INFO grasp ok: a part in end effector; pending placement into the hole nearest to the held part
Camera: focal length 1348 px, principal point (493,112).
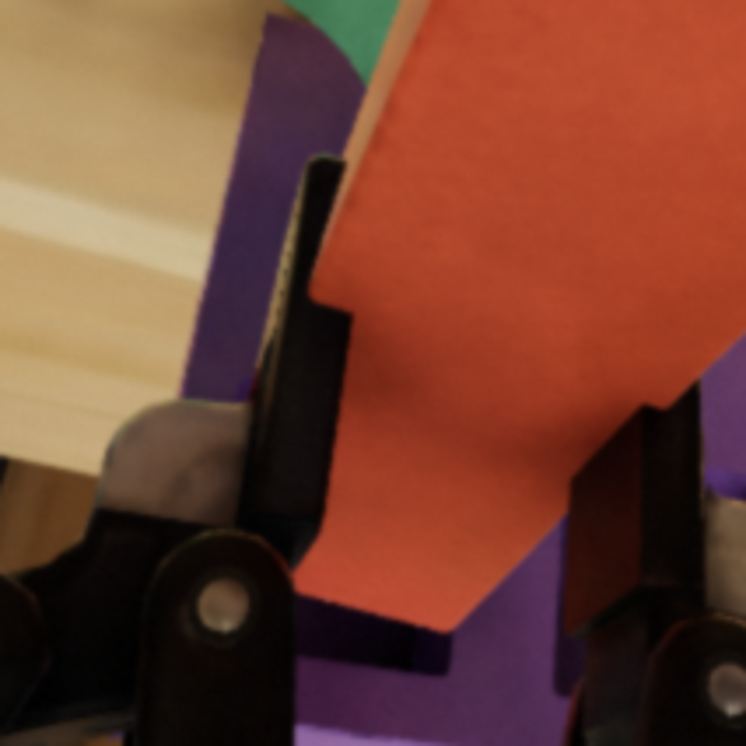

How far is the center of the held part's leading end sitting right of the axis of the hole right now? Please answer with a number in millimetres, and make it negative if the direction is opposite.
0.2
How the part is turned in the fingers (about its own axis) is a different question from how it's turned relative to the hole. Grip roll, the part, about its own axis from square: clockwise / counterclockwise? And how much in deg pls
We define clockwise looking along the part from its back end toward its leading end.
Clockwise, 6 degrees
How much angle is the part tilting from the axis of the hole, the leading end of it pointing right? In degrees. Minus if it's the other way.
1
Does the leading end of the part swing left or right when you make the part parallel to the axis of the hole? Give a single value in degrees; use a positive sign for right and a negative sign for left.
-1
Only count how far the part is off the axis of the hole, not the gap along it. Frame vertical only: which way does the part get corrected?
Toward the bottom
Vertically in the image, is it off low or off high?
High
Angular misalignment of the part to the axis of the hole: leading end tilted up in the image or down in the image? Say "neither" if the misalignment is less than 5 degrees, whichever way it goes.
neither
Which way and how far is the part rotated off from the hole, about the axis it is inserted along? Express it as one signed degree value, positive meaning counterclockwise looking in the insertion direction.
-6°
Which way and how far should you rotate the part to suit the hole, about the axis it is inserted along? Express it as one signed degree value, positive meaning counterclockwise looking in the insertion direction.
+6°
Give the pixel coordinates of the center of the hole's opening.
(342,521)
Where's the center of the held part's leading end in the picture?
(360,478)
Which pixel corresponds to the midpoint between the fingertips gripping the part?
(488,227)
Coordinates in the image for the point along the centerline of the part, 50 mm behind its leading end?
(446,342)
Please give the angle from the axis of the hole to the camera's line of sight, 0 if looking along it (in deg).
20 degrees
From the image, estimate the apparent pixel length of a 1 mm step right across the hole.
6.3
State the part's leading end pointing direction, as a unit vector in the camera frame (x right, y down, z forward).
[-0.29, 0.55, 0.79]
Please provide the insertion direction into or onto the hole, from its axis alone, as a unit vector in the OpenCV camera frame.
[-0.29, 0.53, 0.80]
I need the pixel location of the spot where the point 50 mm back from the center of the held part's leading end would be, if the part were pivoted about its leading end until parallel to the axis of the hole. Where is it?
(449,350)
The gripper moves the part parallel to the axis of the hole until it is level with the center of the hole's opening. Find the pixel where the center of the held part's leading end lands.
(344,502)
